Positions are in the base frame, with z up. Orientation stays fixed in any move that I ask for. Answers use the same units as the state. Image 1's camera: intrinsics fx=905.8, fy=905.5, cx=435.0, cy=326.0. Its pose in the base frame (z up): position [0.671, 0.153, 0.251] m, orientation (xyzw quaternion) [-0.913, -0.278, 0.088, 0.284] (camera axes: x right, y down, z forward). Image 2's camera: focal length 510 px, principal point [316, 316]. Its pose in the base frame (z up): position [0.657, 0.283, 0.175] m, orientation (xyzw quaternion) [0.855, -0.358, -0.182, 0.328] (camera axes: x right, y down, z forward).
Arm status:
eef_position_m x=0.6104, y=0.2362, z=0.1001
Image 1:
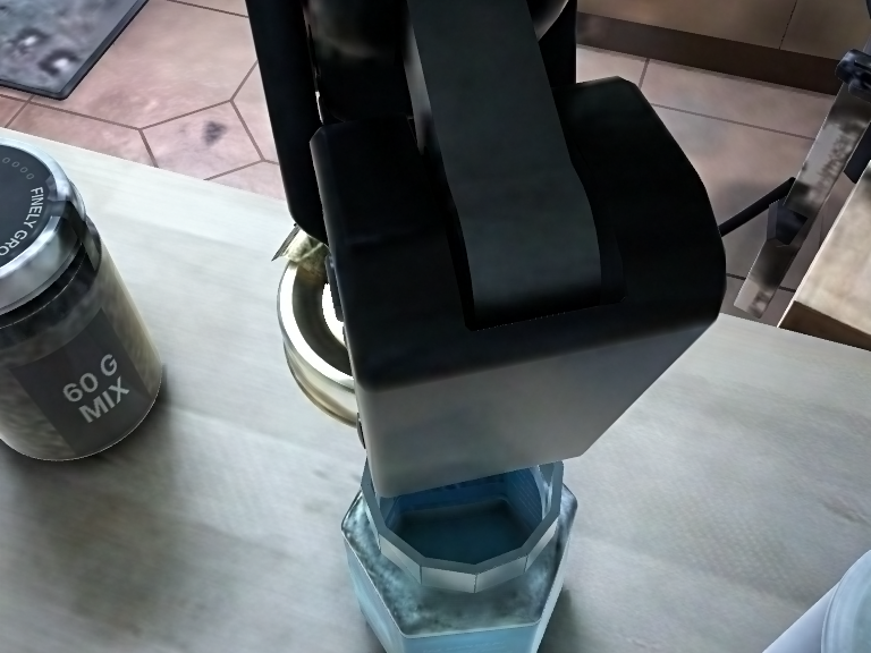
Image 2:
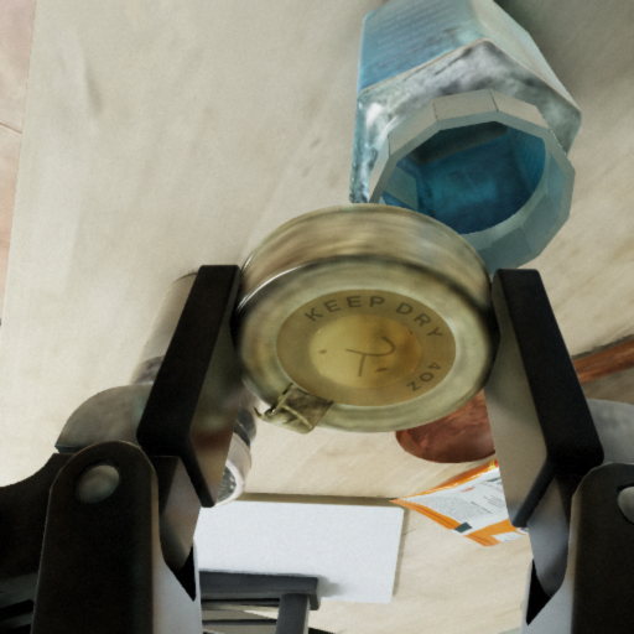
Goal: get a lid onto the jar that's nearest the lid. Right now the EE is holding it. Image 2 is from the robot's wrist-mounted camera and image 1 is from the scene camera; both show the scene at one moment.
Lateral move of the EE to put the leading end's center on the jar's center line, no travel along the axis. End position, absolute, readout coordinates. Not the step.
x=0.6315, y=0.2257, z=0.1001
